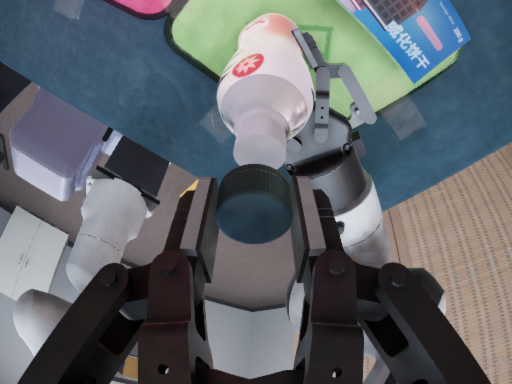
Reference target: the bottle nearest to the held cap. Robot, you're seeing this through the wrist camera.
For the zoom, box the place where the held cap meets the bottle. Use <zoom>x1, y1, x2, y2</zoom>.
<zoom>190, 130, 330, 270</zoom>
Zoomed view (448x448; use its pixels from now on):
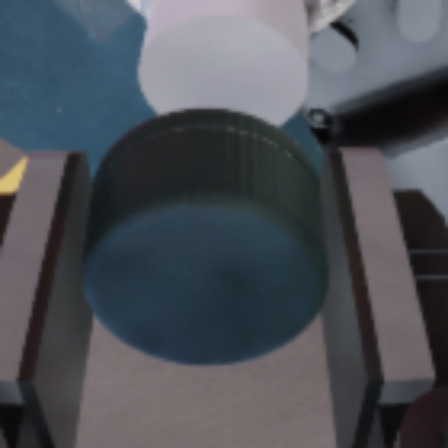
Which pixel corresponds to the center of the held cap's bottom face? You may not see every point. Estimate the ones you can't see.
(206,201)
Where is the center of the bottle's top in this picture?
(222,81)
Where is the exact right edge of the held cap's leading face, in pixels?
(320,209)
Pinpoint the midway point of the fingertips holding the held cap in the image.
(205,235)
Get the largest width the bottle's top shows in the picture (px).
169
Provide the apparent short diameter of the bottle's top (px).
121
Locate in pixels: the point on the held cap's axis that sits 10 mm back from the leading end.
(205,251)
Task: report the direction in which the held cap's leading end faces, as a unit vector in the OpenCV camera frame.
[0.01, -0.64, 0.77]
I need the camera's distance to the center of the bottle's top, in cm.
12.9 cm
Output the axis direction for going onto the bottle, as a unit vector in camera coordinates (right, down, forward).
[0.08, -0.79, 0.61]
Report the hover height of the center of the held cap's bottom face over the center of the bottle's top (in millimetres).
24.5
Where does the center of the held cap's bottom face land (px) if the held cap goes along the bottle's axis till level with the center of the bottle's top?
(219,78)
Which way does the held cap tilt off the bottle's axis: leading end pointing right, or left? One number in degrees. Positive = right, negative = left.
-3.1
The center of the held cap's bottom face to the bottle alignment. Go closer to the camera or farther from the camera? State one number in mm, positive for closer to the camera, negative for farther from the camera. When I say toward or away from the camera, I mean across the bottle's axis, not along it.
-0.6
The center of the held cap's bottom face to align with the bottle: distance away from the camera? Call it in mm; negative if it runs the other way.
0.6
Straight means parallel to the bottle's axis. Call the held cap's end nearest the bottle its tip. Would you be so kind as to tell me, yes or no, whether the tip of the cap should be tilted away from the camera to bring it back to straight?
No
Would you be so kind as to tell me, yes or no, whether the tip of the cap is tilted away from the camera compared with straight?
Yes
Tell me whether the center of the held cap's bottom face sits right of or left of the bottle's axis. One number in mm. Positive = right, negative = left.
-0.6
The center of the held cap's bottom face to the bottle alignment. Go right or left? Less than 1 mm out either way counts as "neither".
neither
